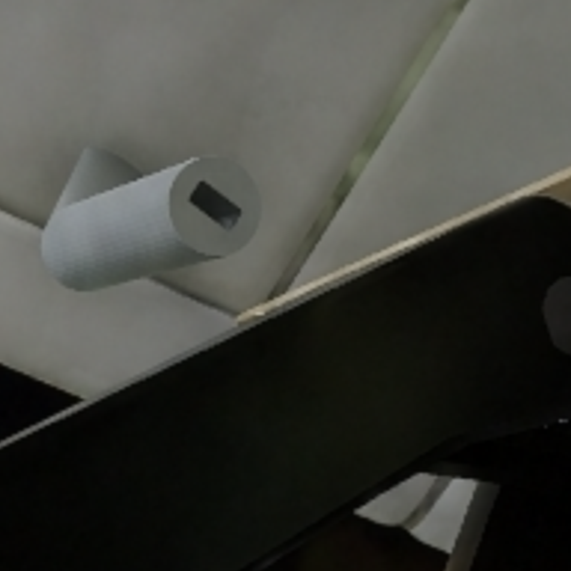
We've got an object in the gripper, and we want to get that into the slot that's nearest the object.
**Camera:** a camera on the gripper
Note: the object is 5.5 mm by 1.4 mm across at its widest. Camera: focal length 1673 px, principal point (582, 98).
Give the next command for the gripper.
Tilt the object's tail end 6° down in the image and 3° closer to the camera, pivoting on its leading end. Twist it 14° clockwise, as seen from its tail end. Shift the object 18.1 mm up in the image. Then guide it straight in.
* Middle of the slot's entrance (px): (215, 205)
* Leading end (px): (253, 325)
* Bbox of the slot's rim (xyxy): [187, 178, 243, 232]
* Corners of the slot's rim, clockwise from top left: (201, 178), (243, 211), (230, 232), (187, 200)
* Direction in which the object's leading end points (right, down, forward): [-0.62, 0.30, 0.72]
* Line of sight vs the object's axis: 30°
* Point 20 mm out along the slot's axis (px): (280, 185)
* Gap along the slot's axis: 3.3 mm
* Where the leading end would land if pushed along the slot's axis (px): (242, 327)
